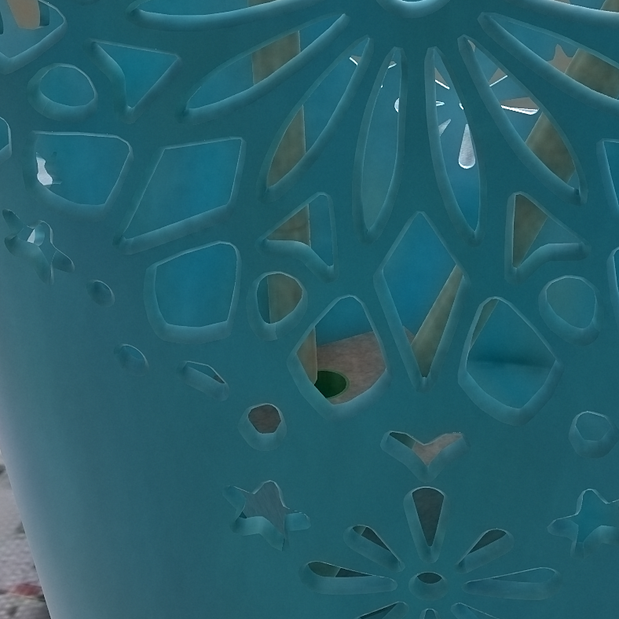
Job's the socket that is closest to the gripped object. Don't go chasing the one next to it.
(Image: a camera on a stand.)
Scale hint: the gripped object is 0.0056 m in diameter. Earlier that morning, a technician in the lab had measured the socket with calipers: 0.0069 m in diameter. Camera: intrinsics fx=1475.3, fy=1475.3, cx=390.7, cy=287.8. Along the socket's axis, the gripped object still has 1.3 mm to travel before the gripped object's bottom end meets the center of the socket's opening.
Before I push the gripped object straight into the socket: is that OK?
Not yet. Move the gripped object 3.1 mm to the right and 1.6 mm further from the camera. Then push it straight in.
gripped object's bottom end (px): (296, 384)
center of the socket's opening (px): (320, 384)
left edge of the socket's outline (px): (293, 386)
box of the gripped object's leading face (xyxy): [274, 372, 317, 395]
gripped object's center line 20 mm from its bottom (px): (287, 247)
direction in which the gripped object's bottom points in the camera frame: [0.02, 0.87, 0.48]
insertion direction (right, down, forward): [0.03, 0.88, 0.47]
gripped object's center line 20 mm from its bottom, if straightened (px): (286, 246)
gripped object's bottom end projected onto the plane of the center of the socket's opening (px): (296, 392)
